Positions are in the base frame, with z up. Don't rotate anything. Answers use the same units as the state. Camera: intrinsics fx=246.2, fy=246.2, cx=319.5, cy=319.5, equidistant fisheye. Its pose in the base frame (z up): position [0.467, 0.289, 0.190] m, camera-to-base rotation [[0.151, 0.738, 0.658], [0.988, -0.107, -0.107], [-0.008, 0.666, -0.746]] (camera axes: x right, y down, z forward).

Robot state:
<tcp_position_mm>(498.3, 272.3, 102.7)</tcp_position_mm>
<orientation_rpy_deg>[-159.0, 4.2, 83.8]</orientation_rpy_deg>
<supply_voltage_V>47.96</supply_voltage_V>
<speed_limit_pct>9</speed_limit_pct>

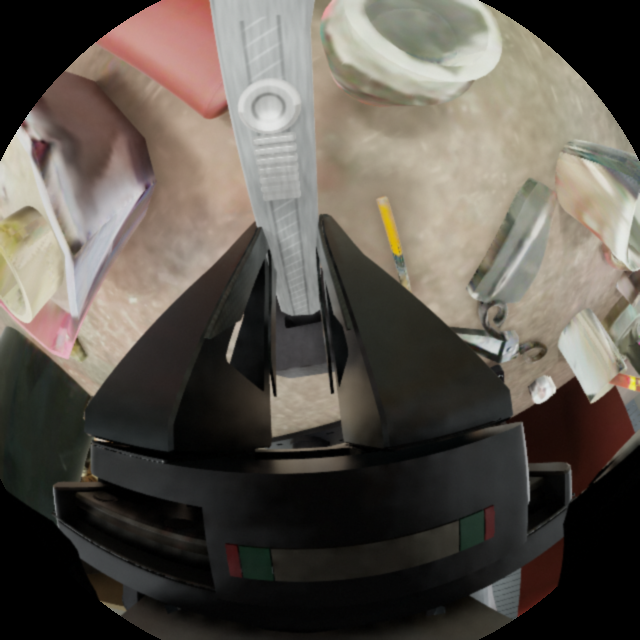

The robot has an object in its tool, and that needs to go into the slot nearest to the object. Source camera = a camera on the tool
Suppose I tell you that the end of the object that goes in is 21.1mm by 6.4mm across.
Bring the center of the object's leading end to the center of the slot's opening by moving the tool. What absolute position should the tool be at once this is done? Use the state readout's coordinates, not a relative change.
(502.7, 272.5, 103.8)
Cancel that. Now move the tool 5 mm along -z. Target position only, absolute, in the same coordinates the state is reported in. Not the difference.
(498.3, 272.3, 97.7)
